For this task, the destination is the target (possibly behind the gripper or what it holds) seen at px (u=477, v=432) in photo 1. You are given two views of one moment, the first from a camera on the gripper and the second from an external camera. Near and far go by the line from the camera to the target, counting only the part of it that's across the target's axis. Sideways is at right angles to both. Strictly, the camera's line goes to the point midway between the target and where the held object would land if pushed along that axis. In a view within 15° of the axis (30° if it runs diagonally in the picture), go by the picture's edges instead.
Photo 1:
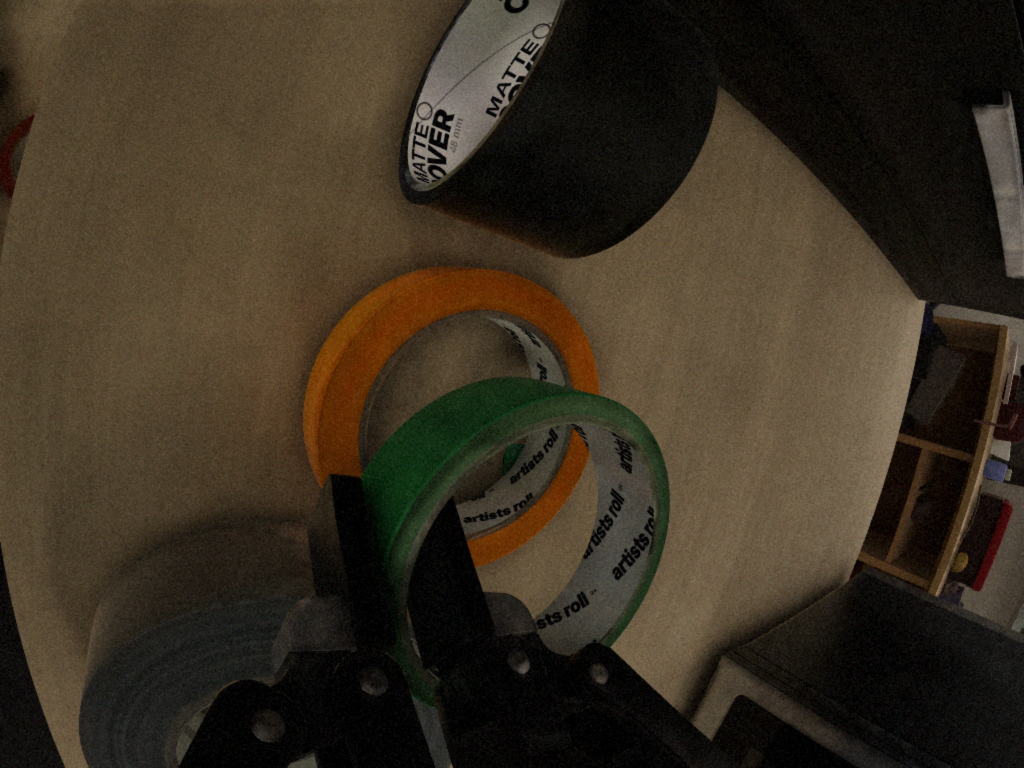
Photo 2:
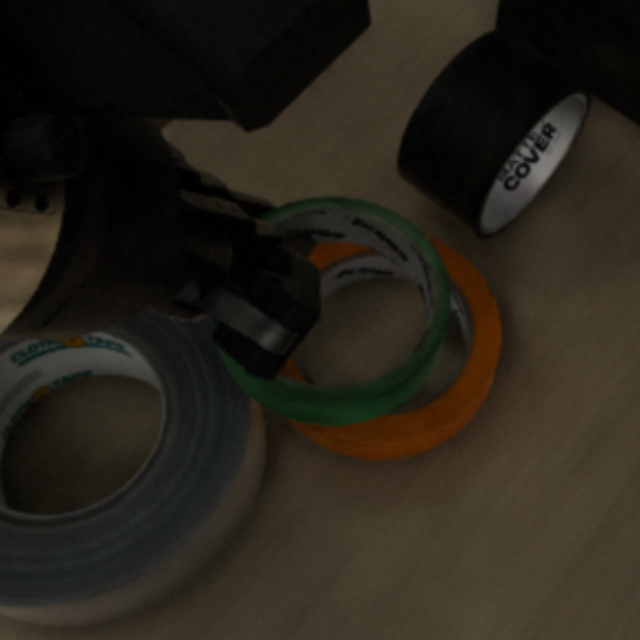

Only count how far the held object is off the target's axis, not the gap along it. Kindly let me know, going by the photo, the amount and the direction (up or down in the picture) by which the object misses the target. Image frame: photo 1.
Down, 22 mm

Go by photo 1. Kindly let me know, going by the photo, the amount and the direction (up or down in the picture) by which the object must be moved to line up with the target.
Up, 22 mm

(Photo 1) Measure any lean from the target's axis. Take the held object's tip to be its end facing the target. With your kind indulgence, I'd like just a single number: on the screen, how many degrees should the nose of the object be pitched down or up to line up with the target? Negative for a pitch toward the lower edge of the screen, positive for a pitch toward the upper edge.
+3°

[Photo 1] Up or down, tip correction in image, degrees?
Up 3°

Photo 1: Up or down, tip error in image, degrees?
Down 3°
